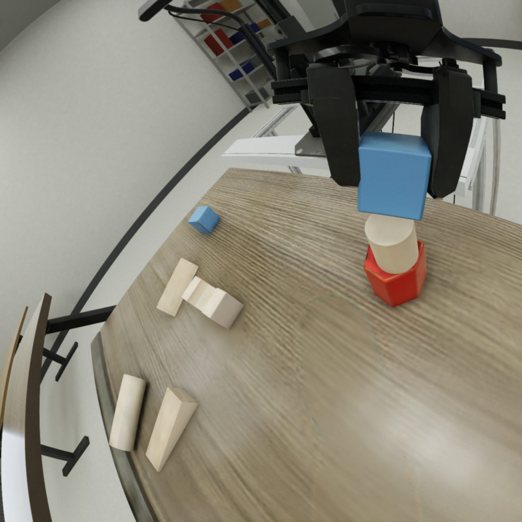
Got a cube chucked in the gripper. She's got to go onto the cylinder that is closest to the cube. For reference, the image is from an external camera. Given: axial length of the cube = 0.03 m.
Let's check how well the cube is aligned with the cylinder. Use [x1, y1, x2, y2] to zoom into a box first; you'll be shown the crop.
[300, 100, 520, 320]
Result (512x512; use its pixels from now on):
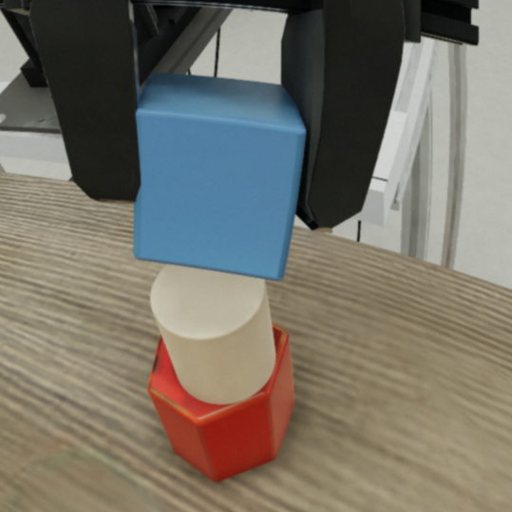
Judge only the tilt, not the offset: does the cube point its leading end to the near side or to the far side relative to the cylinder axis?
Near side
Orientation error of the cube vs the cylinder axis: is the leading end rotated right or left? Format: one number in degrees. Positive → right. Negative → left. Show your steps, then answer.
Leading end at (211, 236)
20 mm back along its center line: (218, 143)
If it were straight, that would be at (187, 159)
The difference has a component of 35.1 px right
At about 5.19 px/mm, that's 35.1 / 5.19 = 6.8 mm
Its rear end leans asin(6.8 / 20) = 20° that way, so its leading end points left
=> -20
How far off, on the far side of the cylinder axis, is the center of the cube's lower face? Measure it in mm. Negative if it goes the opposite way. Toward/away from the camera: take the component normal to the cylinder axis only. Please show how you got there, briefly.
Leading end at (211, 236), cylinder at (206, 288)
Gap along the axis ≈ 22.0 mm
Pushed straight on, it lands at (229, 304)
Its miss has a component of 20.9 px to the near side
Scale that way ≈ 3.28 px/mm
Offset = 20.9 / 3.28 = 6.4 mm
=> -6.4
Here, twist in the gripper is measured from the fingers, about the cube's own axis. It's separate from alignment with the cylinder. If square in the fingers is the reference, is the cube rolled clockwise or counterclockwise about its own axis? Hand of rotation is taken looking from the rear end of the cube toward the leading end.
Clockwise
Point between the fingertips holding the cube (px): (215, 201)
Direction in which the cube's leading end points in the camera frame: [0.18, 0.74, 0.64]
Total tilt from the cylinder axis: 24°
